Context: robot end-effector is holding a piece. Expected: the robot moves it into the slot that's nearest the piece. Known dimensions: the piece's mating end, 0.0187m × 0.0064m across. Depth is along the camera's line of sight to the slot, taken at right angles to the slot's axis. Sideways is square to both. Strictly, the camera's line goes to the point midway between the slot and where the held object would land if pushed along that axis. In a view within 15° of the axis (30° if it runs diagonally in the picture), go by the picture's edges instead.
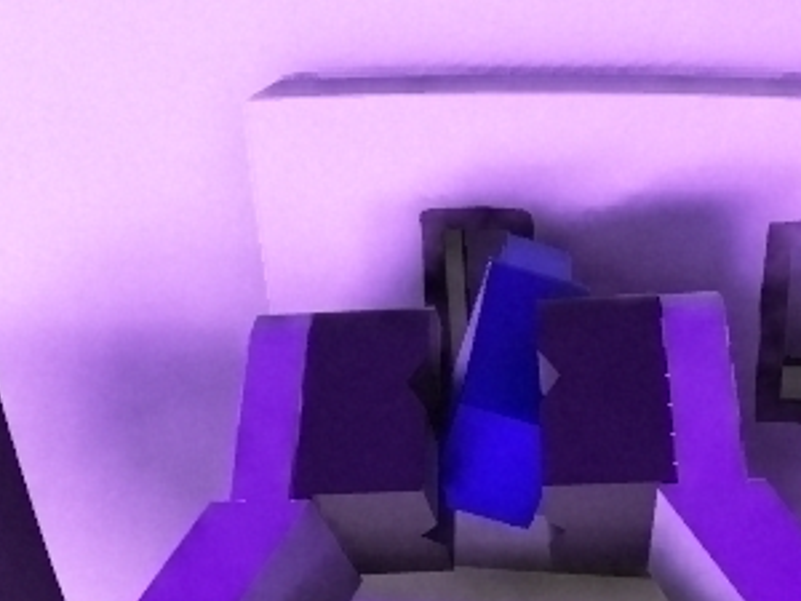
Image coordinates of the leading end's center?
[510, 323]

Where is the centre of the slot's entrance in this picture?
[480, 314]

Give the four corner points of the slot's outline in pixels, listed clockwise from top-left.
[440, 228], [511, 229], [519, 396], [453, 393]

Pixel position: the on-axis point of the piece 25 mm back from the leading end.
[496, 455]

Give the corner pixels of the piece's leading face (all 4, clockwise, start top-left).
[508, 232], [569, 252], [512, 406], [455, 389]

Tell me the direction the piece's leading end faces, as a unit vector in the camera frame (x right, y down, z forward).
[0.00, -0.45, 0.89]

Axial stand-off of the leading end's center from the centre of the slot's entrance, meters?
0.004 m

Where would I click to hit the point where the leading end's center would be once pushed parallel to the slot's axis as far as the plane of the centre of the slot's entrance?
[517, 306]

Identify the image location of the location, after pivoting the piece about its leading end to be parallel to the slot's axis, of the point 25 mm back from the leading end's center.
[457, 452]

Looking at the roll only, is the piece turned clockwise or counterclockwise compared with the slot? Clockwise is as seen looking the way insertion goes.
clockwise

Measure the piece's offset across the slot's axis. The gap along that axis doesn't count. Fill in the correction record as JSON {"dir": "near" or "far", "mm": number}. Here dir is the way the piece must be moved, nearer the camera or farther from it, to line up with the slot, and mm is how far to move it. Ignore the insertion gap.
{"dir": "far", "mm": 3}

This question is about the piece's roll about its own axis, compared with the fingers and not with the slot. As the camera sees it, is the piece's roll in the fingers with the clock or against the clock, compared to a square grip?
with the clock

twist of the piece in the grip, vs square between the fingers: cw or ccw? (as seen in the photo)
cw

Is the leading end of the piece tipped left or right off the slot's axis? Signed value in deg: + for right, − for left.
-7

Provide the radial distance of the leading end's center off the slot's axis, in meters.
0.004 m
